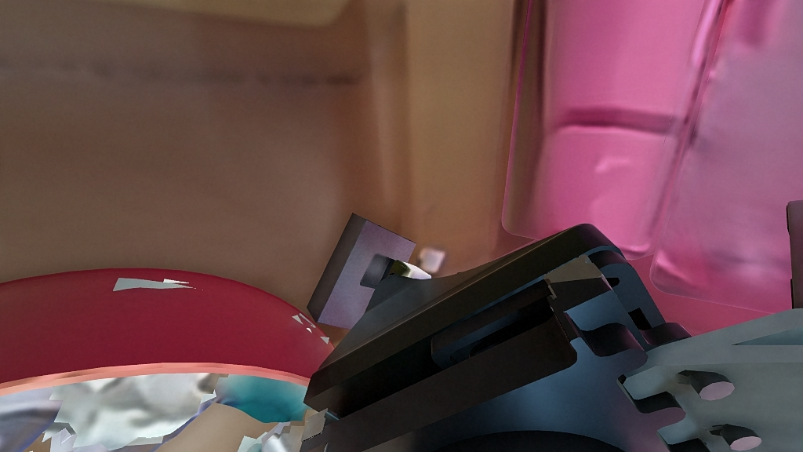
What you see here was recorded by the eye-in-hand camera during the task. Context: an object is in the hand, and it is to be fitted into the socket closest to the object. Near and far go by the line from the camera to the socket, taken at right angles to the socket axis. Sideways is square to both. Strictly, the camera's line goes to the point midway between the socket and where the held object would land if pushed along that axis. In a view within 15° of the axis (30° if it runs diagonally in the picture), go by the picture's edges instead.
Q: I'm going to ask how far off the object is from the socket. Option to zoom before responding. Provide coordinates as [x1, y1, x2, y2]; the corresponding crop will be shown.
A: [330, 220, 430, 320]
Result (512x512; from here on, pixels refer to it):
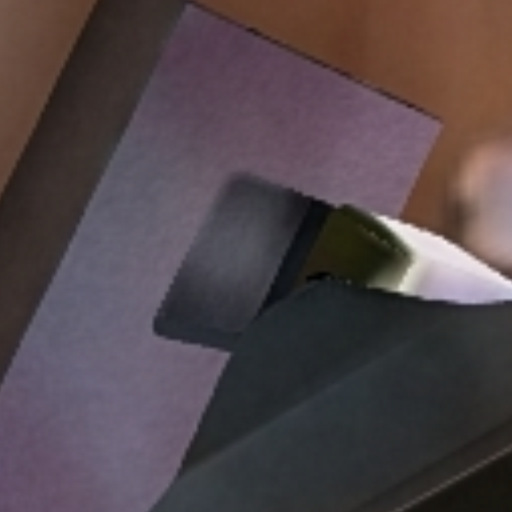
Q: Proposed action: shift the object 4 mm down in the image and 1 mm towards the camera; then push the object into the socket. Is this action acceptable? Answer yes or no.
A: No. Tilt the object's back end 4° towards the camera, pivoting on its leading end. Then make that move, and slide it straight in.
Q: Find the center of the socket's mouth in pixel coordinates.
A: (252, 270)
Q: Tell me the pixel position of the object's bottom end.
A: (353, 304)
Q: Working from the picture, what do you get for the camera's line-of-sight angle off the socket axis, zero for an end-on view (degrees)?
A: 36
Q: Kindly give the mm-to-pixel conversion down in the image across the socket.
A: 7.9
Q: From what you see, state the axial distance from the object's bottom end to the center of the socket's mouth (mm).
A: 20
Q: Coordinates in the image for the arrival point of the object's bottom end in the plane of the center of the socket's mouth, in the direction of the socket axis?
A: (273, 247)
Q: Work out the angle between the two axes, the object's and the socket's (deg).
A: 4
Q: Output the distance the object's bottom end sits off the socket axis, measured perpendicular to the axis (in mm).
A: 4
